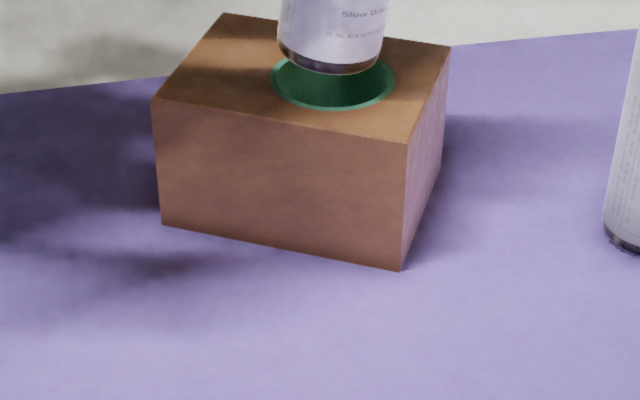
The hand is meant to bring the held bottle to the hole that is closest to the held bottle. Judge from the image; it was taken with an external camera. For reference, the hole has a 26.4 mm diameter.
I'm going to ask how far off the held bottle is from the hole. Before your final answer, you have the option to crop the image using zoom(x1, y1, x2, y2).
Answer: zoom(260, 0, 460, 200)
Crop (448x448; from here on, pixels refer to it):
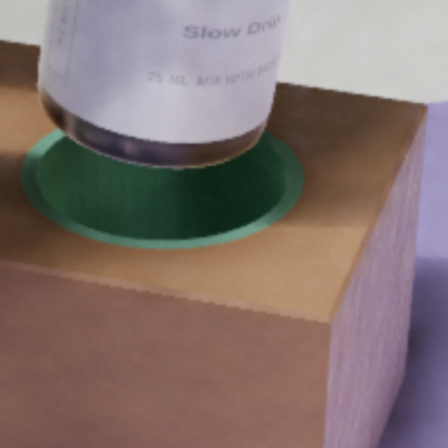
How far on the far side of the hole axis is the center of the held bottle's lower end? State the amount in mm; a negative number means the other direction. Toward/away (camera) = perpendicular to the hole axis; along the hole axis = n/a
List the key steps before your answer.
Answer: Bottom at (149, 117), hole at (162, 174)
Gap along the axis ≈ 8.4 mm
Pushed straight in, it lands at (148, 189)
Its miss has a component of 14.7 px closer to the camera
Scale that way ≈ 4.83 px/mm
Offset = 14.7 / 4.83 = 3.0 mm
=> -3.0
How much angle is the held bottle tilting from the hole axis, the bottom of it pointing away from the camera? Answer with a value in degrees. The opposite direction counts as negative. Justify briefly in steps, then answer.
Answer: Bottom at (149, 117)
10 mm back along its center line: (164, 28)
If it were straight, that would be at (150, 28)
The difference has a component of 0.6 px farther from the camera
At about 4.57 px/mm, that's 0.6 / 4.57 = 0.1 mm
Its top leans asin(0.1 / 10) = 1° that way, so its bottom points closer to the camera
=> -1
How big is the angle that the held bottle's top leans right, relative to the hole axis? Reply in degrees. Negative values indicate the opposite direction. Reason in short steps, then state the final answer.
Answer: Bottom at (149, 117)
10 mm back along its center line: (164, 28)
If it were straight, that would be at (150, 28)
The difference has a component of 14.1 px right
At about 10.04 px/mm, that's 14.1 / 10.04 = 1.4 mm
Its top leans asin(1.4 / 10) = 8° that way, so its bottom points left
=> 8
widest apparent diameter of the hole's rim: 251 px
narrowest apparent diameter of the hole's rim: 126 px
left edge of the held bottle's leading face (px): (36, 101)
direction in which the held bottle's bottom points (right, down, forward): [-0.15, 0.80, 0.58]
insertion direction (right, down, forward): [-0.01, 0.81, 0.59]
